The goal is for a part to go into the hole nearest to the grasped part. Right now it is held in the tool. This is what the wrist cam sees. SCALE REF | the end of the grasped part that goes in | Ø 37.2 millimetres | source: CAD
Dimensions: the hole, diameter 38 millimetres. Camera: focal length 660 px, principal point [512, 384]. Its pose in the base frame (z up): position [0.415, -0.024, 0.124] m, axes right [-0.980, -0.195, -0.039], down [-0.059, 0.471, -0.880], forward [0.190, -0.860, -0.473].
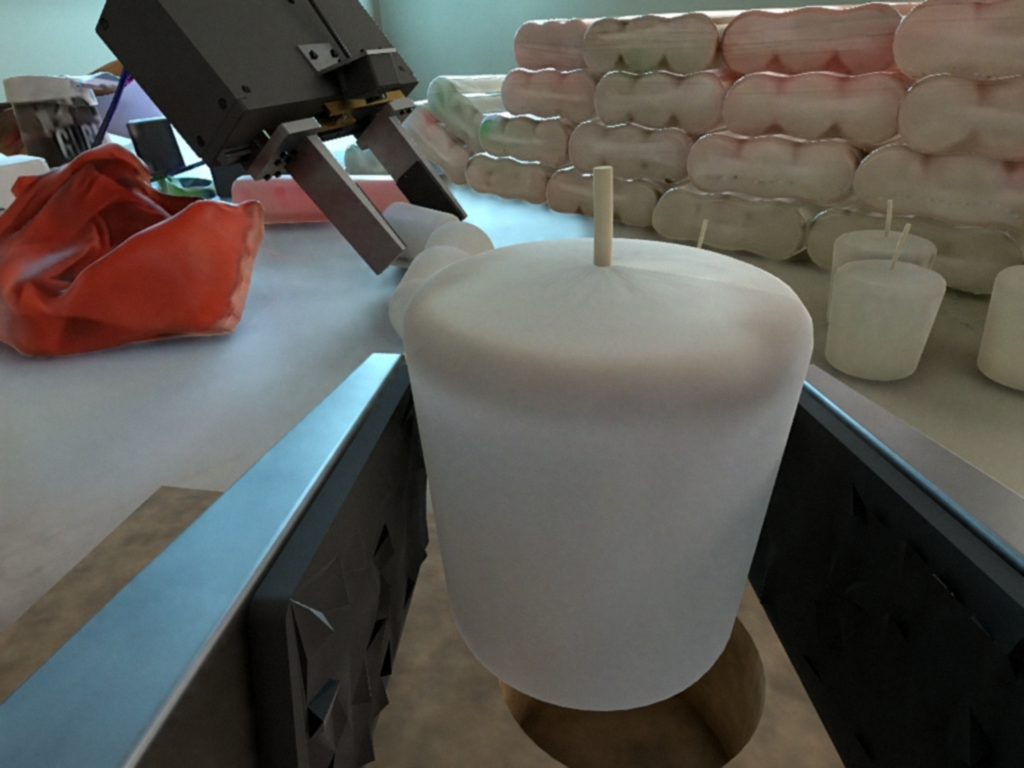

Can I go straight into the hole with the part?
No. Shift the part 5 mm right and 8 mm away from the camera. Then push it straight in.

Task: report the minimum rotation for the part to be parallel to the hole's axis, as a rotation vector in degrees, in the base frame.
[-1, 1, 0]

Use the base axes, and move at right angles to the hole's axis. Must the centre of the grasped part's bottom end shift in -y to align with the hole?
Yes

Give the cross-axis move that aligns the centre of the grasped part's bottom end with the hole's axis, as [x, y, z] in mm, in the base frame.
[-5.2, -8.2, 0.0]

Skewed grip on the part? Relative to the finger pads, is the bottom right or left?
Right

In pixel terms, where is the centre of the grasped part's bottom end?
[588, 595]

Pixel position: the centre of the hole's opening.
[627, 655]

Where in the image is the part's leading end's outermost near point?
[577, 717]

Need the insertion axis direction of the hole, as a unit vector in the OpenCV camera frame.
[0.04, 0.88, 0.47]

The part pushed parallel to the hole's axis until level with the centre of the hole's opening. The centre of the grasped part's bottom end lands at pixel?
[585, 700]

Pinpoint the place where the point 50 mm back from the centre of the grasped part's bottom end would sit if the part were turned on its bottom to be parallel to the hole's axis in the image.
[596, 174]
